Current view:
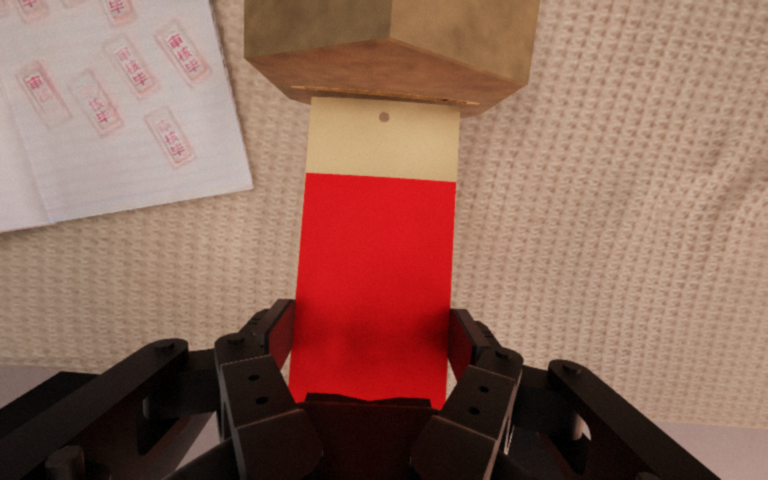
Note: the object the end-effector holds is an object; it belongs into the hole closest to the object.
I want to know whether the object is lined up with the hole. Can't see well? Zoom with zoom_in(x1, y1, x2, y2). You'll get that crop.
zoom_in(180, 70, 580, 470)
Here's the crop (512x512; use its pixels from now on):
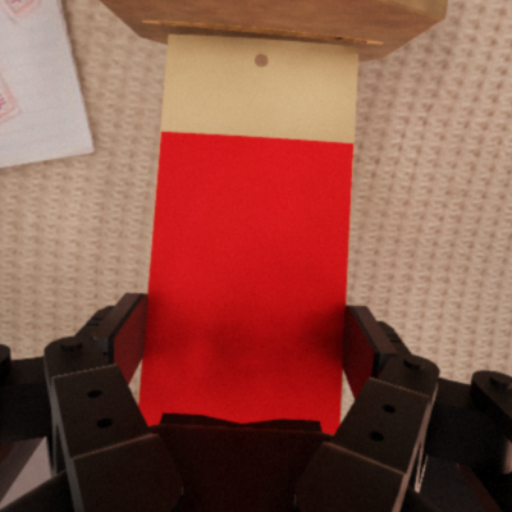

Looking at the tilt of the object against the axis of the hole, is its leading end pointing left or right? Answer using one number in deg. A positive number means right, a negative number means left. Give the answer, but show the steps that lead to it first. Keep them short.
Leading end at (264, 39)
50 mm back along its center line: (255, 175)
If it were straight, that would be at (253, 176)
The difference has a component of 1.8 px right
At about 2.71 px/mm, that's 1.8 / 2.71 = 0.7 mm
Its tail end leans asin(0.7 / 50) = 1° that way, so its leading end points left
=> -1

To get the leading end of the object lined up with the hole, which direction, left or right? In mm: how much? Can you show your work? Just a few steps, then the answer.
Leading end at (264, 39), hole at (263, 30)
Gap along the axis ≈ 1.6 mm
Pushed straight in, it lands at (264, 34)
Its miss has a component of 1.5 px right
Scale that way ≈ 2.81 px/mm
Offset = 1.5 / 2.81 = 0.5 mm
=> left, 0.5 mm

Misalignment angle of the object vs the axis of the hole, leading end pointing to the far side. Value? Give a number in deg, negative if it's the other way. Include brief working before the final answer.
If it were straight, the object would be seen about 78° from end-on
It's seen about 63° from end-on
Its tail end leans 78 - 63 = 15° to the near side, so its leading end points to the far side
=> 15

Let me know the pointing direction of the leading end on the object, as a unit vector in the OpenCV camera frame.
[0.06, -1.00, 0.07]

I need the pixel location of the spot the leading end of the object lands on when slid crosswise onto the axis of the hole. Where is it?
(263, 35)
